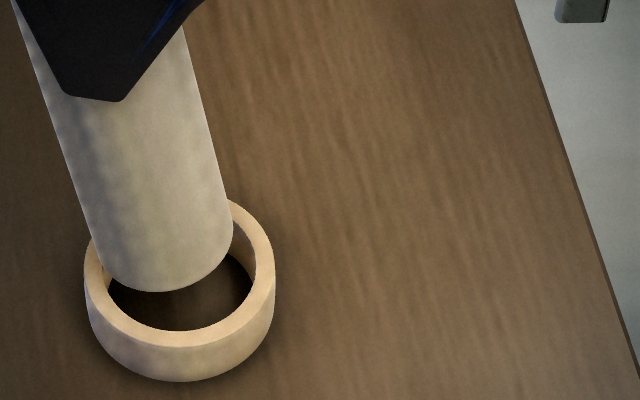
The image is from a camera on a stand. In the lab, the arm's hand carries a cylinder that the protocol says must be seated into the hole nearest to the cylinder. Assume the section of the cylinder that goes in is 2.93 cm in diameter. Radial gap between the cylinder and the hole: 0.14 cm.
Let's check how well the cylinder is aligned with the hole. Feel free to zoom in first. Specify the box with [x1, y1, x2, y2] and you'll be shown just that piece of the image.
[0, 10, 390, 400]
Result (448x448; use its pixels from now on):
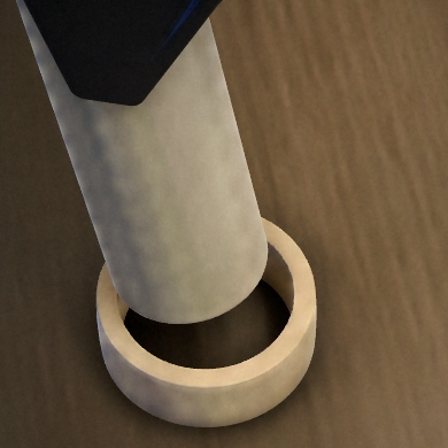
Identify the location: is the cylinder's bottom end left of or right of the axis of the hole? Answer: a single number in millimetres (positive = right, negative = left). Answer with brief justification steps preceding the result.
Leading end at [189, 261], hole at [205, 293]
Gap along the axis ≈ 5.2 mm
Pushed straight in, it lands at [190, 277]
Its miss has a component of 14.1 px left
Scale that way ≈ 5.41 px/mm
Offset = 14.1 / 5.41 = 2.6 mm
=> -2.6
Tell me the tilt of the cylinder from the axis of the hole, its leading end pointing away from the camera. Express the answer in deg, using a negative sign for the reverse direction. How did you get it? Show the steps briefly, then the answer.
If it were straight, the cylinder would be seen about 34° from end-on
It's seen about 39° from end-on
Its top leans 39 - 34 = 5° away from the camera, so its leading end points towards the camera
=> -5
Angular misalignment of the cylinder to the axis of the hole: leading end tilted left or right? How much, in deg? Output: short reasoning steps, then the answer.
Leading end at [189, 261]
30 mm back along its center line: [160, 157]
If it were straight, that would be at [184, 164]
The difference has a component of 23.8 px left
At about 5.74 px/mm, that's 23.8 / 5.74 = 4.1 mm
Its top leans asin(4.1 / 30) = 8° that way, so its leading end points right
=> 8° right
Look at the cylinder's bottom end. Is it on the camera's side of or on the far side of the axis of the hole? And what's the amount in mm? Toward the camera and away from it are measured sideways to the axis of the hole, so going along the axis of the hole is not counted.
3.8 mm to the far side
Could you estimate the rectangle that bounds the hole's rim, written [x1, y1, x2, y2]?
[118, 221, 293, 367]
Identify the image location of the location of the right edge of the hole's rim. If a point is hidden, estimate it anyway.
[294, 288]
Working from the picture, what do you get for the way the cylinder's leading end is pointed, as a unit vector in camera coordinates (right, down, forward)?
[0.12, 0.61, 0.78]
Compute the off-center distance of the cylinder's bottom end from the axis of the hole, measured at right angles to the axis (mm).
4.6
